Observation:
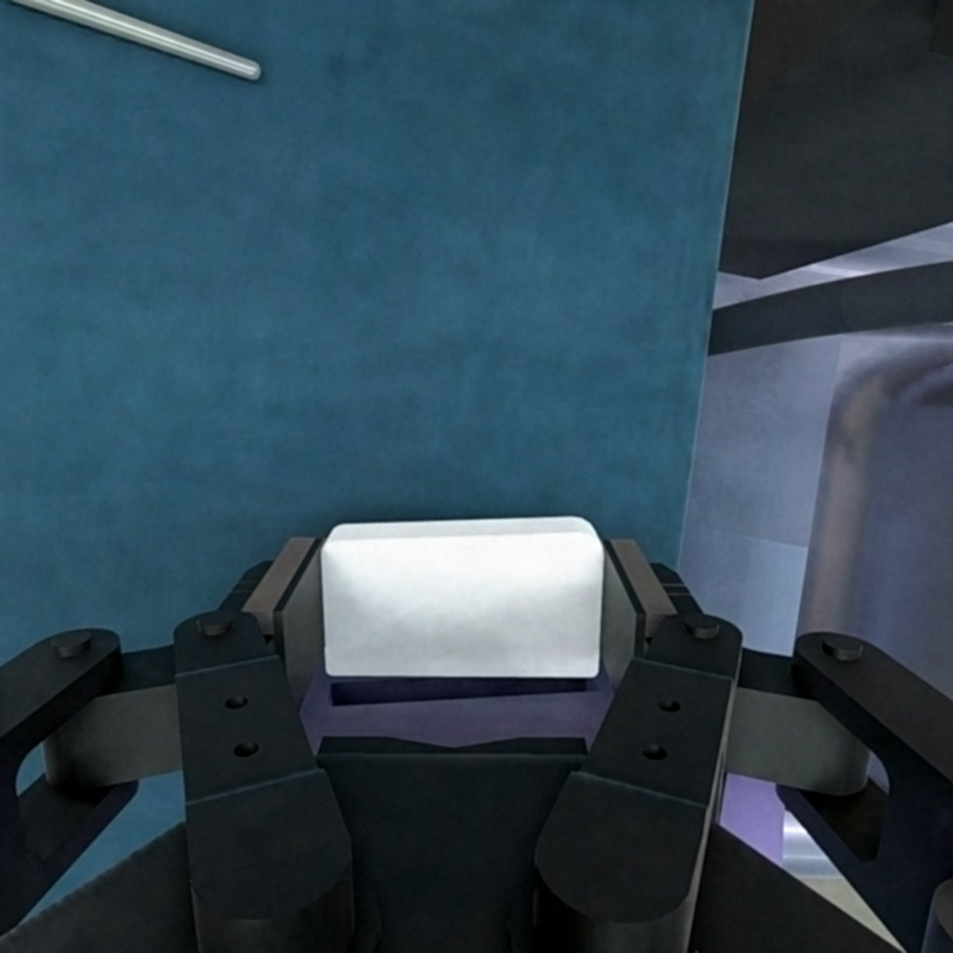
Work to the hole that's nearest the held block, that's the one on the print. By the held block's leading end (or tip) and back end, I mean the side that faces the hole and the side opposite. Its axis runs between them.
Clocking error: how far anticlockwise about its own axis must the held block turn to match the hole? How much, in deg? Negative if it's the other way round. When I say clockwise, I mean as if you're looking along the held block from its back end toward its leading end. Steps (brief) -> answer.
Across its leading end, its midline runs from x=330, y=663 to x=594, y=664
Matched to the hole, that would run from x=328, y=671 to x=590, y=656
So it's rolled about 7° clockwise
So: +7

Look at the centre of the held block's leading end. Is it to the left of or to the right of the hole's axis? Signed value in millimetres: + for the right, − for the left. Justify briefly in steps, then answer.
Leading end at x=462, y=663, hole at x=463, y=686
Gap along the axis ≈ 5.3 mm
Pushed straight in, it lands at x=462, y=687
Its miss has a component of 1.2 px to the left
Scale that way ≈ 4.67 px/mm
Offset = 1.2 / 4.67 = 0.3 mm
So: -0.3

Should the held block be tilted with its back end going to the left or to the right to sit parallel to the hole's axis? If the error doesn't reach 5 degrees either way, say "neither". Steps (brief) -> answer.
Leading end at x=462, y=663
30 mm back along its center line: x=462, y=529
If it were straight, that would be at x=461, y=524
The difference has a component of 1.5 px to the right
At about 4.86 px/mm, that's 1.5 / 4.86 = 0.3 mm
Its back end leans asin(0.3 / 30) = 1° that way, so its leading end points to the left
So: neither

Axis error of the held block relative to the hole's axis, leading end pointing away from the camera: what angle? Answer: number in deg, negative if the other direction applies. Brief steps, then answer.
If it were straight, the held block would be seen about 70° from end-on
It's seen about 62° from end-on
Its back end leans 70 - 62 = 8° nearer to the camera, so its leading end points further from the camera
So: +8

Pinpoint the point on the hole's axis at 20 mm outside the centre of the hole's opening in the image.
x=463, y=595

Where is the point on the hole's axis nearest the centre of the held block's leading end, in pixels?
x=463, y=662
